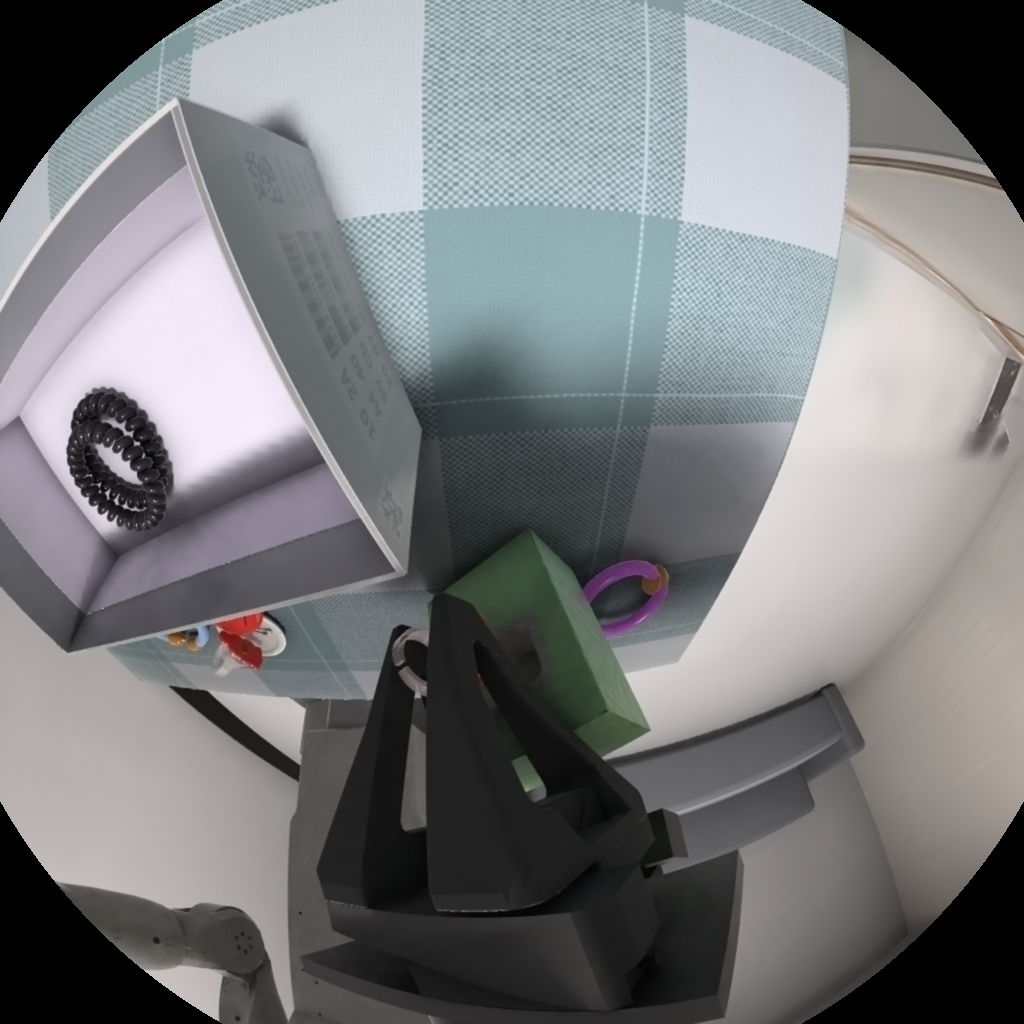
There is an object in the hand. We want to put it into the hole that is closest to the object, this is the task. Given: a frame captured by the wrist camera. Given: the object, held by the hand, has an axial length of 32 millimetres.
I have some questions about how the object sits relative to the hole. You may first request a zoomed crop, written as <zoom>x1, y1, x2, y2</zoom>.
<zoom>340, 470, 610, 740</zoom>
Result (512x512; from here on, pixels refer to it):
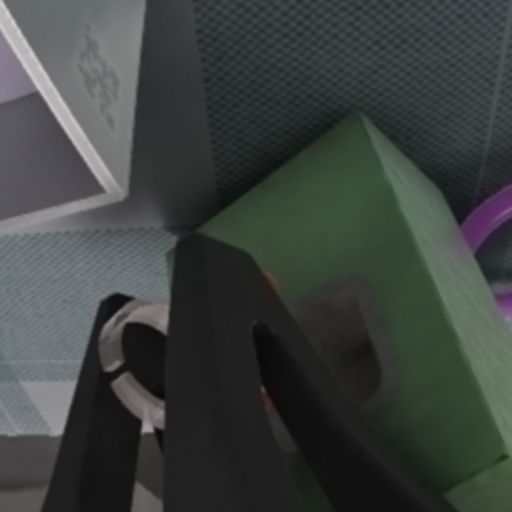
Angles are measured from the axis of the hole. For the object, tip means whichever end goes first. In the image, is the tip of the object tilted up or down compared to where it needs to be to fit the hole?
up
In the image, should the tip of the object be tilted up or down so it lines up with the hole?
down
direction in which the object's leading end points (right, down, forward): [0.55, 0.13, 0.83]
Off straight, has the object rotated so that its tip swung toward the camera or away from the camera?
Away from the camera
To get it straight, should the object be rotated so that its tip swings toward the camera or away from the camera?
Toward the camera
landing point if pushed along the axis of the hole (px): (303, 366)
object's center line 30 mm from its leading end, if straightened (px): (125, 264)
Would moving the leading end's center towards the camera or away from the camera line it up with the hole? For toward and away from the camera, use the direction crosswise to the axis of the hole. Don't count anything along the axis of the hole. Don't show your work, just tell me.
towards
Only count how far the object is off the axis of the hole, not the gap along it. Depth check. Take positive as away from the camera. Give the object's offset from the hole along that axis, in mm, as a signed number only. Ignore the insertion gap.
+1.8
